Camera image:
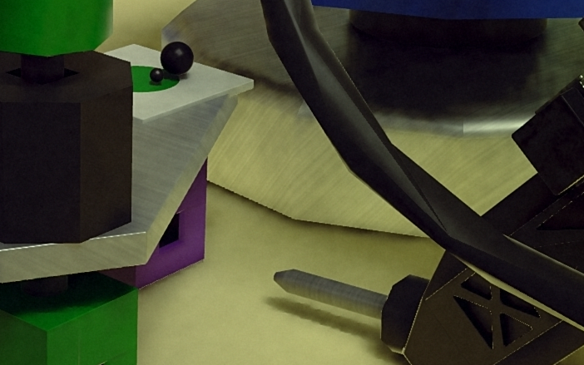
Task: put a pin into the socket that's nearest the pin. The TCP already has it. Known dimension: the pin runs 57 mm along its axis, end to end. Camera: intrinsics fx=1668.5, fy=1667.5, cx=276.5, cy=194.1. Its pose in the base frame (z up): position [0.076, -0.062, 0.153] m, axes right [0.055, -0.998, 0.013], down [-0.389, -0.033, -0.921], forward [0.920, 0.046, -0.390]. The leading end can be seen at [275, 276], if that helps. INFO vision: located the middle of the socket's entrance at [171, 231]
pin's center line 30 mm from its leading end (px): [402, 313]
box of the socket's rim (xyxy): [161, 213, 181, 250]
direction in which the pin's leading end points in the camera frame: [-0.81, -0.21, 0.54]
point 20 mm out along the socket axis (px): [245, 259]
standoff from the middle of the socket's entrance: 25.4 mm
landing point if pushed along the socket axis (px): [180, 240]
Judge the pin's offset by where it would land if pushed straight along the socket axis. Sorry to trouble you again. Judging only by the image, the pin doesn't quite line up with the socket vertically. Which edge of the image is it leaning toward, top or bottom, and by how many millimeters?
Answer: Bottom, 0.9 mm
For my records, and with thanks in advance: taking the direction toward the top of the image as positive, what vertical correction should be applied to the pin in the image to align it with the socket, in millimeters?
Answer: +0.9 mm
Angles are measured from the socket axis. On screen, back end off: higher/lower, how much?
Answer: Higher, 4°
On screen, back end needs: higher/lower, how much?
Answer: Lower, 4°
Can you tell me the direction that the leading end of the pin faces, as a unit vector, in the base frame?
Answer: [0.54, 0.84, -0.03]
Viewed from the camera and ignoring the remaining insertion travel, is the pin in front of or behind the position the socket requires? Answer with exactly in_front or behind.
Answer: behind
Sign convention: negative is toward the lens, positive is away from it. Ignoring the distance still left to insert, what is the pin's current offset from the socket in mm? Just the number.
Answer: 4.1
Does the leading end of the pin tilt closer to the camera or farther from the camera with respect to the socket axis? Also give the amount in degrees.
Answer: closer, 1 degree
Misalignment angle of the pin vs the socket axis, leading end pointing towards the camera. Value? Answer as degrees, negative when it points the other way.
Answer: 1
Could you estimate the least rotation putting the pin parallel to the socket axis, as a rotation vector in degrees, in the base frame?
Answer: [2, -2, -3]
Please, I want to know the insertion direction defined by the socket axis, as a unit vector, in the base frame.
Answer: [0.58, 0.81, 0.02]
